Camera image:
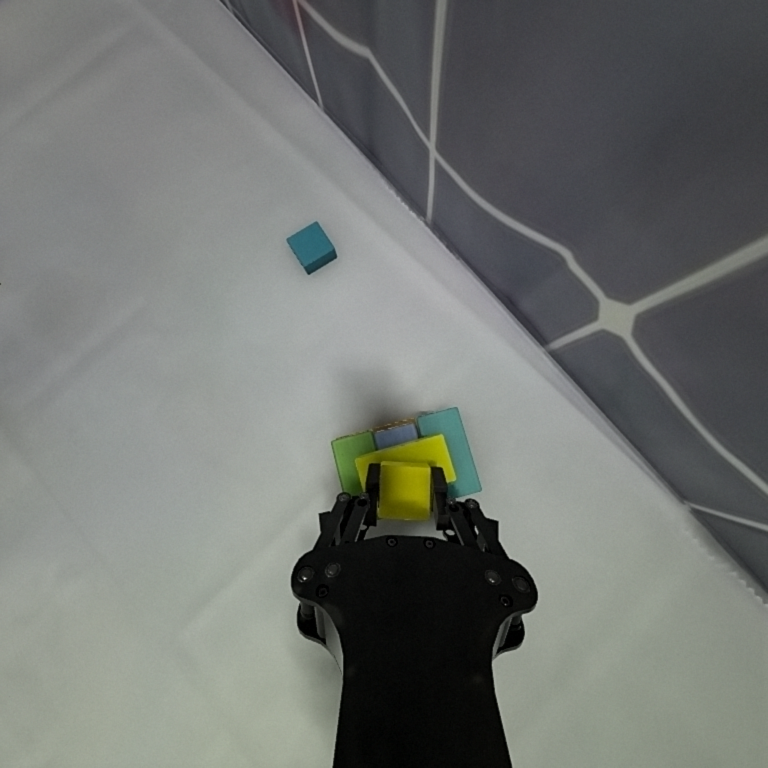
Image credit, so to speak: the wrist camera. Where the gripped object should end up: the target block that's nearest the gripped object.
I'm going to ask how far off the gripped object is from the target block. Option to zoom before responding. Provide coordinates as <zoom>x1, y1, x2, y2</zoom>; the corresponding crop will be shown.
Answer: <zoom>320, 400, 540, 620</zoom>
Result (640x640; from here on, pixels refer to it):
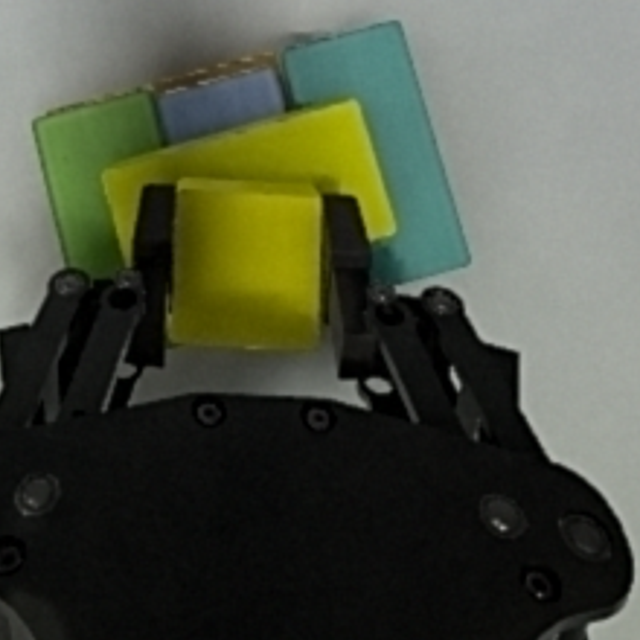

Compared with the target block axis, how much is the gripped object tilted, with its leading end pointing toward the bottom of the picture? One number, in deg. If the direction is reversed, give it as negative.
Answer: -2

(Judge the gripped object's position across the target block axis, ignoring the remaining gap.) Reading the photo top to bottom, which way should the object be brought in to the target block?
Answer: Toward the top

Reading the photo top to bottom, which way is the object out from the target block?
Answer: Toward the bottom

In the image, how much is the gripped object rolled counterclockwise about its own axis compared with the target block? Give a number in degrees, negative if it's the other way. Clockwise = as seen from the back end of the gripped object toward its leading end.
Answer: -19

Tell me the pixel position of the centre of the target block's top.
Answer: (248, 202)

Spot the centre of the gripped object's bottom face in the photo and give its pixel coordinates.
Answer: (243, 251)

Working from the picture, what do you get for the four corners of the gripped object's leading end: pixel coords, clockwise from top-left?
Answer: (178, 176), (314, 183), (309, 328), (171, 320)

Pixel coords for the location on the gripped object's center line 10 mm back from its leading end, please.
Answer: (245, 264)

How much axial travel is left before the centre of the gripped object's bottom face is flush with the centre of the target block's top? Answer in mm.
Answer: Unclear when looking along the axis: about 0 to 13 mm. A look from the side would settle it.

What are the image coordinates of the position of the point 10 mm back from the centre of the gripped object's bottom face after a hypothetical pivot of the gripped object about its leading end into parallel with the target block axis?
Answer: (245, 262)

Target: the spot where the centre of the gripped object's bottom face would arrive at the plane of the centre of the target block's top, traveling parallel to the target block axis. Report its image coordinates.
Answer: (242, 249)
